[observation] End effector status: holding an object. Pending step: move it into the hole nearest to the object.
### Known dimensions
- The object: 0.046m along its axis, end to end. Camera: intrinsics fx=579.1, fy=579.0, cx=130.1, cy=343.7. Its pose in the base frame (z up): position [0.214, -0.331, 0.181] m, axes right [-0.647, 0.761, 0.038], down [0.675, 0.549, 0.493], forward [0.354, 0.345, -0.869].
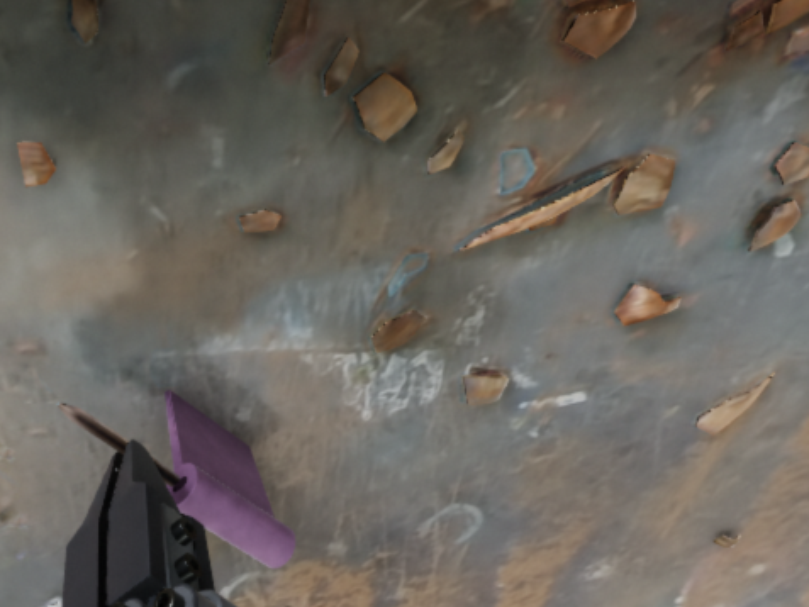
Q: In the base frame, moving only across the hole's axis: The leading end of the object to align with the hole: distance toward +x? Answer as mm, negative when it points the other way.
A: -1.3

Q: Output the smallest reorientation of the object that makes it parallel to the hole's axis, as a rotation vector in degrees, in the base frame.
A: [2, 0, 2]

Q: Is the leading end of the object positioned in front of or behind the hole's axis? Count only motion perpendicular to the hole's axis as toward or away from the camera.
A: behind

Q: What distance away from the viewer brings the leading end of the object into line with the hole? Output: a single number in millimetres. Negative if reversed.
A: -2.4

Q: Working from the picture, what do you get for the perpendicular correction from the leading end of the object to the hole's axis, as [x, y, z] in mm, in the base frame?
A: [-1.3, 0.0, 2.0]

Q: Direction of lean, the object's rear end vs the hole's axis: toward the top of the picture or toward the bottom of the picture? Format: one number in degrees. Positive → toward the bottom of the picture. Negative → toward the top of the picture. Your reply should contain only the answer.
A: -0.9

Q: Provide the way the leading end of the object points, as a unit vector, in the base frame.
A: [0.04, 1.00, -0.03]

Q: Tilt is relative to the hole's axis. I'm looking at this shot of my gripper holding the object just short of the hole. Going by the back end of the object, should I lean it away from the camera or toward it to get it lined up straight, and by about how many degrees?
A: Away from the camera, 2.4°

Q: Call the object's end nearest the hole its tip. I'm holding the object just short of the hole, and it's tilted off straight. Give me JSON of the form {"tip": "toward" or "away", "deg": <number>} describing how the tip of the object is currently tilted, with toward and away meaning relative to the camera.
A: {"tip": "away", "deg": 2.4}

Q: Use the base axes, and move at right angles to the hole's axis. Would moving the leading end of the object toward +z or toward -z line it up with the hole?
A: +z
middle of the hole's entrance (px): [180, 484]
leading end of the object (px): [175, 481]
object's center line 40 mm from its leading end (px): [75, 414]

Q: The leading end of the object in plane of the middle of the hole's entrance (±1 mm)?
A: yes
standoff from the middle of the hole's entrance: 0.2 mm
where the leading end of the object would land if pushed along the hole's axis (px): [176, 482]
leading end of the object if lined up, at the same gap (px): [179, 483]
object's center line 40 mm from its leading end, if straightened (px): [72, 415]
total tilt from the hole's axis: 2.5°
